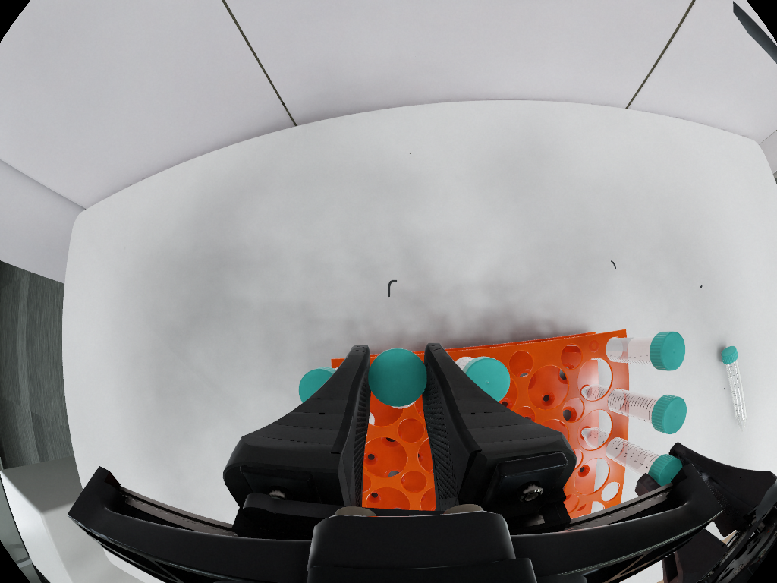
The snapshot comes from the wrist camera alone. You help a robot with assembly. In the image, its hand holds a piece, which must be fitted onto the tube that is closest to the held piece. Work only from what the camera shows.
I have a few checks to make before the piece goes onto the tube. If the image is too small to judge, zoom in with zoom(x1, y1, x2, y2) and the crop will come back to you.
zoom(330, 290, 480, 440)
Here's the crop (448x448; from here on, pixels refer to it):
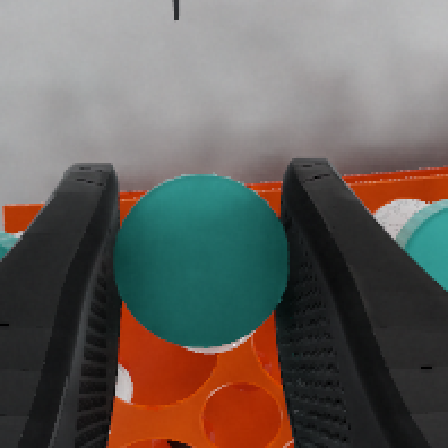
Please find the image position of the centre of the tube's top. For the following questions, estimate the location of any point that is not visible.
(208, 298)
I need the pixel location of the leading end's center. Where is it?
(199, 256)
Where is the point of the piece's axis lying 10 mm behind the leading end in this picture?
(201, 261)
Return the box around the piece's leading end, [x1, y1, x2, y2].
[115, 173, 283, 339]
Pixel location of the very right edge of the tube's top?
(266, 298)
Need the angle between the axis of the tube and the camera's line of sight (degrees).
10°
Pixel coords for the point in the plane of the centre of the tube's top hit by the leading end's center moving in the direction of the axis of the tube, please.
(208, 245)
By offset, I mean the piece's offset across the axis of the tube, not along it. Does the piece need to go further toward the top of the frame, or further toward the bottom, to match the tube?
Further toward the bottom
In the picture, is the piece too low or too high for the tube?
It's too high in the picture.
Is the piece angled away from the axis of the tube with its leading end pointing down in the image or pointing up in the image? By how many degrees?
Down, 3°
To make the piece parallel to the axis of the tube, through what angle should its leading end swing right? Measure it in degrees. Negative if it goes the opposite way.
6
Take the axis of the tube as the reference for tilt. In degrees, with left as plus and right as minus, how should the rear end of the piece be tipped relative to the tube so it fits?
+6°
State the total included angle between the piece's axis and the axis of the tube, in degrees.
7°
